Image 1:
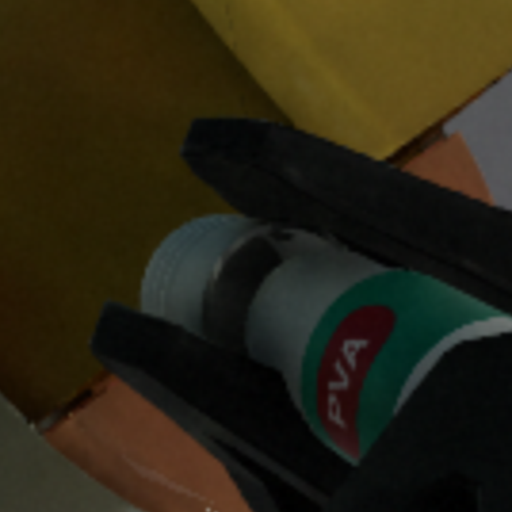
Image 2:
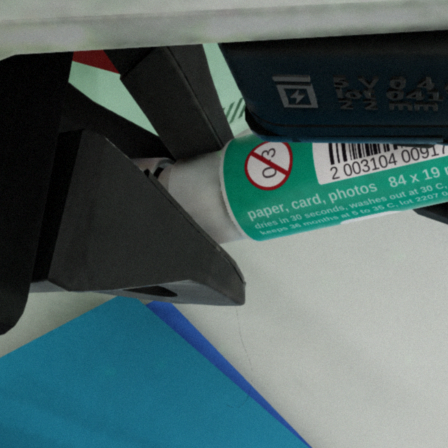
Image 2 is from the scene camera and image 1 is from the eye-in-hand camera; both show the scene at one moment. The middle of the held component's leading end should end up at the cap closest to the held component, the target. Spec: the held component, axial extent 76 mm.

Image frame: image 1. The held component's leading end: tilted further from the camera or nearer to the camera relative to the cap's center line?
Nearer

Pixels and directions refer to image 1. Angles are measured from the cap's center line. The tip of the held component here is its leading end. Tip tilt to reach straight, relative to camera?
7° away from the camera.

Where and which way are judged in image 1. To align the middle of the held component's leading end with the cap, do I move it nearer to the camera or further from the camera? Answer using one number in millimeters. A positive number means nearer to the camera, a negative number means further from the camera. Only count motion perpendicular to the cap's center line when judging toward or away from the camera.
+1.6

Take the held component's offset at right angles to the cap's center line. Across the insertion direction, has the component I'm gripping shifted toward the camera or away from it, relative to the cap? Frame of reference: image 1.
It has shifted away from the camera.

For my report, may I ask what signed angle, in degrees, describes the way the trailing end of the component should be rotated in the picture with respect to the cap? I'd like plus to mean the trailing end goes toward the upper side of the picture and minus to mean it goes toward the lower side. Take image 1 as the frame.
+11°
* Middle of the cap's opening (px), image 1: x=286, y=312
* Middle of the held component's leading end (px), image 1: x=308, y=320
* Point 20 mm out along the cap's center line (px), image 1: x=368, y=327
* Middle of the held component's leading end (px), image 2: x=177, y=206
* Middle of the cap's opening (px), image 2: x=168, y=209
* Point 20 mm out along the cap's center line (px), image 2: x=265, y=209
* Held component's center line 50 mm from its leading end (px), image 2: x=421, y=148
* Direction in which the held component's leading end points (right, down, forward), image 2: [-0.91, 0.16, 0.38]
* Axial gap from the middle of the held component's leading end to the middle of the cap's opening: 2.7 mm
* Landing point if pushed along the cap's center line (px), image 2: x=164, y=206
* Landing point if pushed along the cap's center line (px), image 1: x=298, y=318
